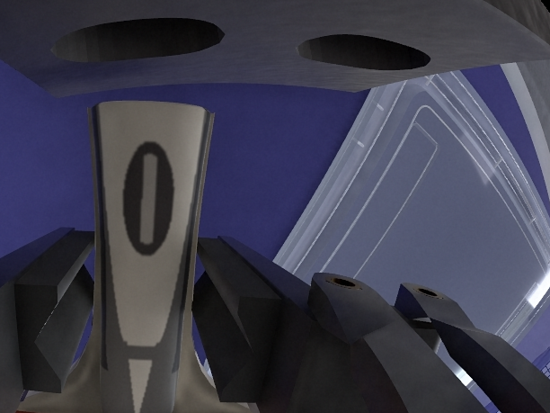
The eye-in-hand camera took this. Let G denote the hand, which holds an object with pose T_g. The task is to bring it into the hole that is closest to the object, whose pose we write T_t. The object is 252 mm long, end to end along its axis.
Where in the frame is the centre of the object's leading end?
(151, 108)

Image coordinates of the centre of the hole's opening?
(138, 41)

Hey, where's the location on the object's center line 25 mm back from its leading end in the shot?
(147, 195)

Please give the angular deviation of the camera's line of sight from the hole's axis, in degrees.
70

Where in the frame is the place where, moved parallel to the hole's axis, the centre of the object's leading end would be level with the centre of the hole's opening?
(145, 63)

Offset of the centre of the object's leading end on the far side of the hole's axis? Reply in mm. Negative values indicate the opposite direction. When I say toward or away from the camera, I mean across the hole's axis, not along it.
20

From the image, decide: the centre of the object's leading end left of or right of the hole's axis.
right

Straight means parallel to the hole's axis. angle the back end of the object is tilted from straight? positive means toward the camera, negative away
+2°

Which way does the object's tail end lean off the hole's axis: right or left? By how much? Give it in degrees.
8° left

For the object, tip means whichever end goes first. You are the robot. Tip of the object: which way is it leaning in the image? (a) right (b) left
a
